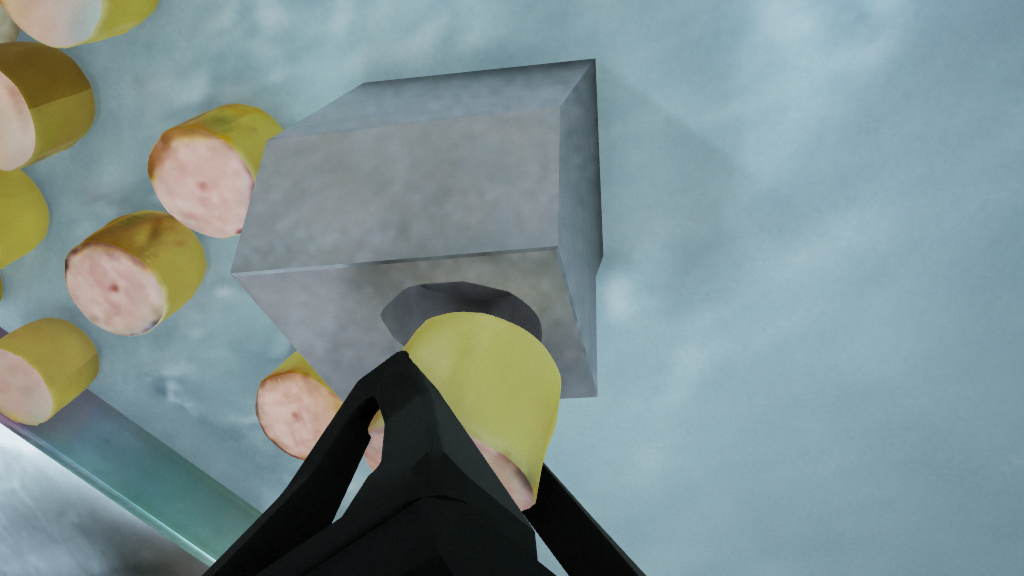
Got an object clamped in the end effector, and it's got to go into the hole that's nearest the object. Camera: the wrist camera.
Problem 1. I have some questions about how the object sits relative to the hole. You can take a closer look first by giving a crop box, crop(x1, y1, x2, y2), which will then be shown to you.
crop(350, 150, 710, 510)
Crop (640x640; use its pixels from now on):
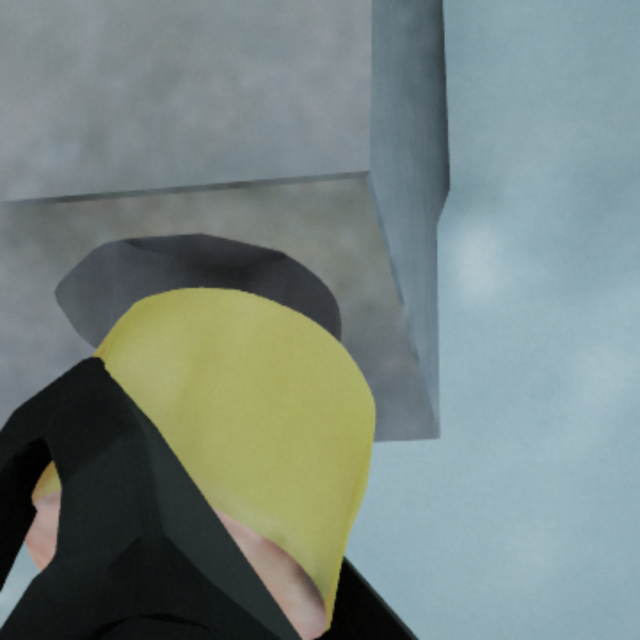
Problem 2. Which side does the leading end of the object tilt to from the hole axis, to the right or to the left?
Right
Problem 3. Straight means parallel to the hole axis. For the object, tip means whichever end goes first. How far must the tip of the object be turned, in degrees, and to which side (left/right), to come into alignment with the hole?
13 degrees, left
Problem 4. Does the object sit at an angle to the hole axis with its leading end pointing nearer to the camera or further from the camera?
Further
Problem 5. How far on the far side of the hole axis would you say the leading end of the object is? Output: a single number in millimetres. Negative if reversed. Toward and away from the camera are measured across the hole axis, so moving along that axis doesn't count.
-4.9
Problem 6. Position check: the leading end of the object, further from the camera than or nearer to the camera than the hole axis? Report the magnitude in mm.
Nearer, 4.9 mm
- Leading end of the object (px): (247,366)
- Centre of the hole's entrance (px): (203,312)
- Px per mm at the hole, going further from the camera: 3.6
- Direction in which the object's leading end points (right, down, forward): [0.26, -0.72, 0.65]
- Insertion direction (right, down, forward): [0.04, -0.84, 0.54]
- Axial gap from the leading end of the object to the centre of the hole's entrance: 10.4 mm
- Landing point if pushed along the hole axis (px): (251,297)
